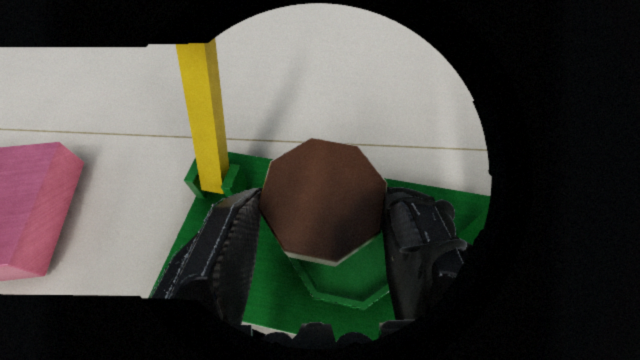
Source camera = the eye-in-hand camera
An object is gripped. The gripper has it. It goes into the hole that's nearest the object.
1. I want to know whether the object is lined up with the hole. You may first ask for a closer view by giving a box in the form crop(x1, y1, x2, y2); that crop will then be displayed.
crop(200, 60, 500, 360)
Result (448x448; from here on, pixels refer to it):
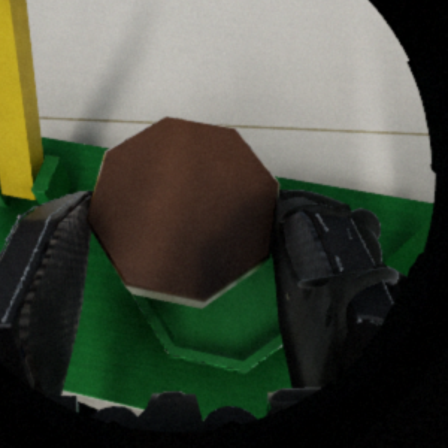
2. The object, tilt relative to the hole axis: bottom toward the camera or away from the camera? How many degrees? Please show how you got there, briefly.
If it were straight, the object would be seen about 25° from end-on
It's seen about 15° from end-on
Its upper end leans 25 - 15 = 10° toward the camera, so its bottom points away from the camera
Answer: 10° away
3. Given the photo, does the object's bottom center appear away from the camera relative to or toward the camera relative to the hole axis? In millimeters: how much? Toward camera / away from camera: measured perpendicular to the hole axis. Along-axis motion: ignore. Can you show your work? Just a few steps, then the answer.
Bottom at (183, 220), hole at (222, 274)
Gap along the axis ≈ 25.4 mm
Pushed straight in, it lands at (184, 254)
Its miss has a component of 15.6 px away from the camera
Scale that way ≈ 2.99 px/mm
Offset = 15.6 / 2.99 = 5.2 mm
Answer: 5.2 mm away
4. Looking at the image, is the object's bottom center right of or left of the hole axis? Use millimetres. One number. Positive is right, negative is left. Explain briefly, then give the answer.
Bottom at (183, 220), hole at (222, 274)
Gap along the axis ≈ 25.4 mm
Pushed straight in, it lands at (184, 254)
Its miss has a component of 39.7 px left
Scale that way ≈ 3.13 px/mm
Offset = 39.7 / 3.13 = 12.7 mm
Answer: -12.7
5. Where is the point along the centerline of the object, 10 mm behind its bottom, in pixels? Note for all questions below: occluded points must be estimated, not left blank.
(183, 210)
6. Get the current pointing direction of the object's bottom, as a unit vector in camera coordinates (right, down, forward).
[0.01, 0.35, 0.94]
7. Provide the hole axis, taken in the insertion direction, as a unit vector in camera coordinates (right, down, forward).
[0.01, 0.51, 0.86]
